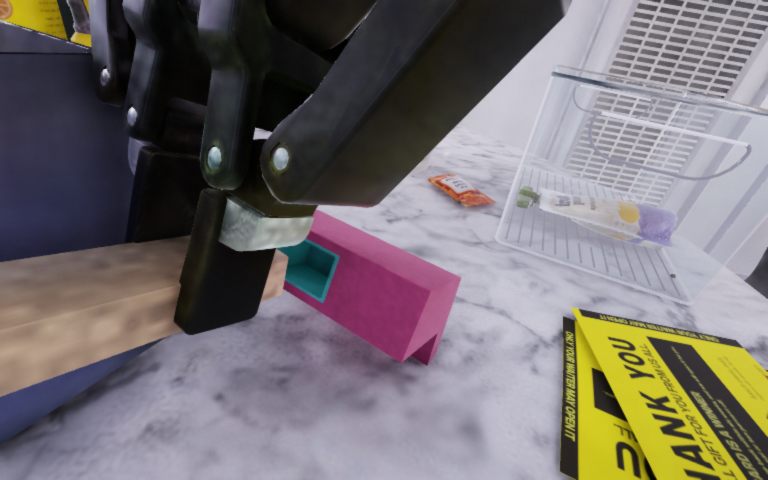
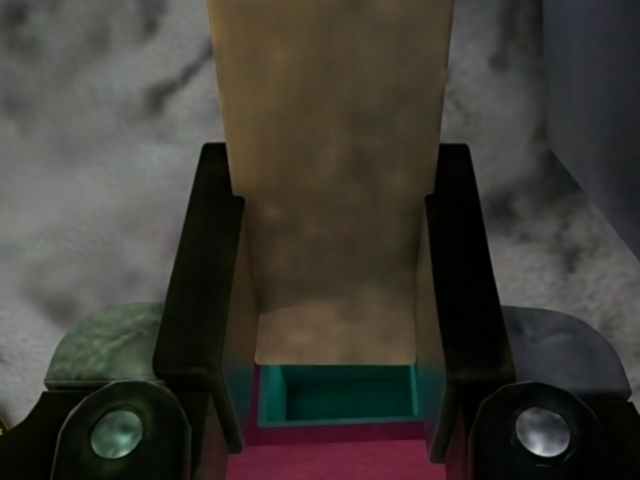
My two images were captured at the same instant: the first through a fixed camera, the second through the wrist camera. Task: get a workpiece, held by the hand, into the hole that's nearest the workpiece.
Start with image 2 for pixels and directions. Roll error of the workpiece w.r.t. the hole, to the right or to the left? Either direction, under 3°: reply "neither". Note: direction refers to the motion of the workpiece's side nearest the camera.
neither
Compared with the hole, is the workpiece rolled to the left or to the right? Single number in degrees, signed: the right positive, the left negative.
-1
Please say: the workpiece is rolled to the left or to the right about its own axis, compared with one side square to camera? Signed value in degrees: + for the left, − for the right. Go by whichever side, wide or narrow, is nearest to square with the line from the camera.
1
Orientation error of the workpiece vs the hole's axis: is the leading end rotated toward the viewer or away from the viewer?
Toward
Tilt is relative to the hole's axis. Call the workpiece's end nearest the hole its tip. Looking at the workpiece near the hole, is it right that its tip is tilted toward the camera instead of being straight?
Yes
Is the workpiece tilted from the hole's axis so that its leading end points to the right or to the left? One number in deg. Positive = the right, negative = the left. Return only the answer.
-6
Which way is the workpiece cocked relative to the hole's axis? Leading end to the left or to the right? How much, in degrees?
6° left
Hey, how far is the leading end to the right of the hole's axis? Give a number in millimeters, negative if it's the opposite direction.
0.3
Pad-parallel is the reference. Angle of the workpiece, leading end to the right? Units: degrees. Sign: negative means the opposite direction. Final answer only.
0
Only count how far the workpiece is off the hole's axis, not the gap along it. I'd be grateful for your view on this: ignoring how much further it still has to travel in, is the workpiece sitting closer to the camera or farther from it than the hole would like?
closer
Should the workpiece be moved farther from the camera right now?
Yes
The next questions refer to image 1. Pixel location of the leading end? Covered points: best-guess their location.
[261, 259]
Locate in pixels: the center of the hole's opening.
[300, 262]
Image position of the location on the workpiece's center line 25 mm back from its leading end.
[187, 277]
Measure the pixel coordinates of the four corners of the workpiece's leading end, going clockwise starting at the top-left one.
[242, 225], [289, 256], [282, 295], [237, 262]
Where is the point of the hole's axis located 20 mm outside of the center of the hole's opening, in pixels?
[262, 266]
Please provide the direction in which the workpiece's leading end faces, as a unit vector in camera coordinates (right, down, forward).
[0.56, -0.16, 0.81]
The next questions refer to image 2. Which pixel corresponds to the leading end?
[335, 331]
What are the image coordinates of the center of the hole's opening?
[341, 374]
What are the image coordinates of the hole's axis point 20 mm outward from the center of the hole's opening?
[331, 321]
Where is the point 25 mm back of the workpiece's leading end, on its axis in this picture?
[333, 212]
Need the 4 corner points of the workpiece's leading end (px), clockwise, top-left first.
[263, 299], [408, 299], [415, 366], [255, 366]
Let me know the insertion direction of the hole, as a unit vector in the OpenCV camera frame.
[0.11, 0.61, 0.78]
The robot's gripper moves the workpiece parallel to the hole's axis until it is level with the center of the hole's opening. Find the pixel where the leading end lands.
[344, 386]
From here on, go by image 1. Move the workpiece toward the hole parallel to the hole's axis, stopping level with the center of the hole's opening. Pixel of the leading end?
[301, 256]
